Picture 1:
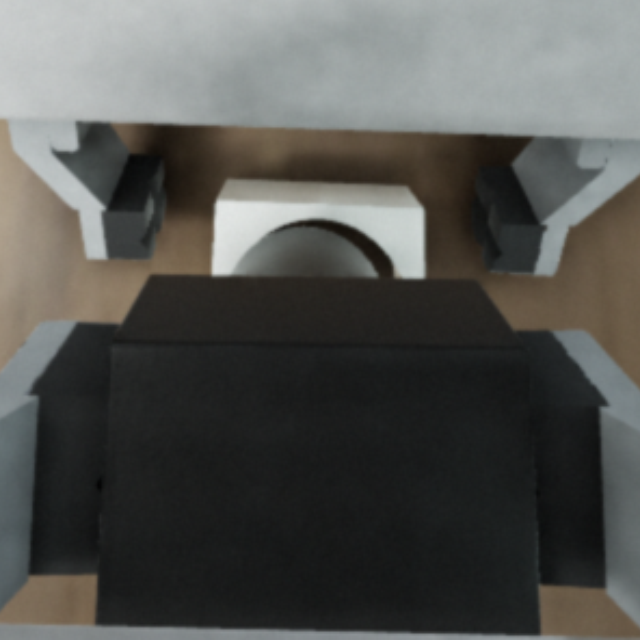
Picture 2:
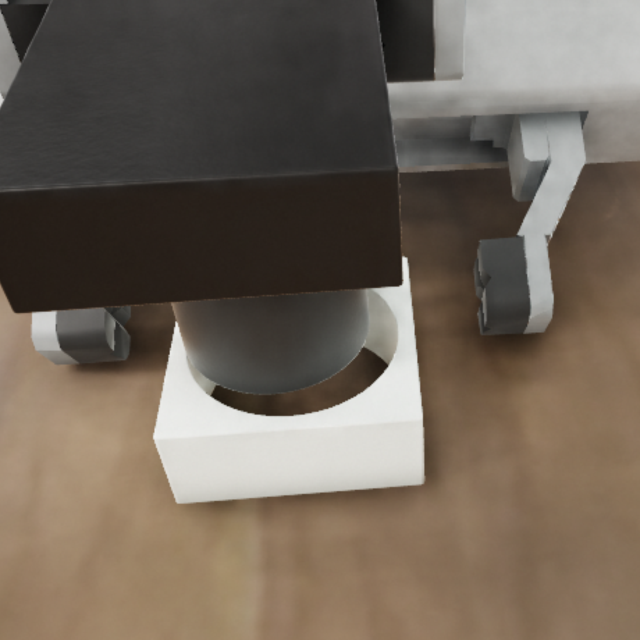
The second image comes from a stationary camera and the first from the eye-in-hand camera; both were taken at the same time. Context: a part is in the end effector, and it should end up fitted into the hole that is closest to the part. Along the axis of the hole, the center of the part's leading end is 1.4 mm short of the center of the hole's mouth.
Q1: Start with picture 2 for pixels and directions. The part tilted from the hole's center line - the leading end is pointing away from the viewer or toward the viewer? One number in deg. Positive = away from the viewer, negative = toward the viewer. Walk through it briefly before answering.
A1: If it were straight, the part would be seen about 48° from end-on
It's seen about 47° from end-on
Its tail end leans 48 - 47 = 1° toward the viewer, so its leading end points away from the viewer
Answer: +1
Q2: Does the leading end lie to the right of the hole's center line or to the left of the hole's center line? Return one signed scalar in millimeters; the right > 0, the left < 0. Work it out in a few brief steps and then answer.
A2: Leading end at (278, 327), hole at (294, 337)
Gap along the axis ≈ 1.4 mm
Pushed straight in, it lands at (279, 332)
Its miss has a component of 13.9 px to the left
Scale that way ≈ 5.17 px/mm
Offset = 13.9 / 5.17 = 2.7 mm
Answer: -2.7
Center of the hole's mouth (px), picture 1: (317, 318)
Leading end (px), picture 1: (304, 312)
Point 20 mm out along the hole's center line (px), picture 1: (321, 371)
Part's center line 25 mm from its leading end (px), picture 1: (306, 386)
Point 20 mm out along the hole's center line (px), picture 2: (280, 257)
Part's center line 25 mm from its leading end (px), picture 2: (259, 225)
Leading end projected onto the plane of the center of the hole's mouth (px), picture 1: (303, 309)
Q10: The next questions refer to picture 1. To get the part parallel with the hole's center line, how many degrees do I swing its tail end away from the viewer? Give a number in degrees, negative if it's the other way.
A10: -1
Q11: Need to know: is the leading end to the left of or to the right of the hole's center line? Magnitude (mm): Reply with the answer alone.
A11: 2.8 mm left
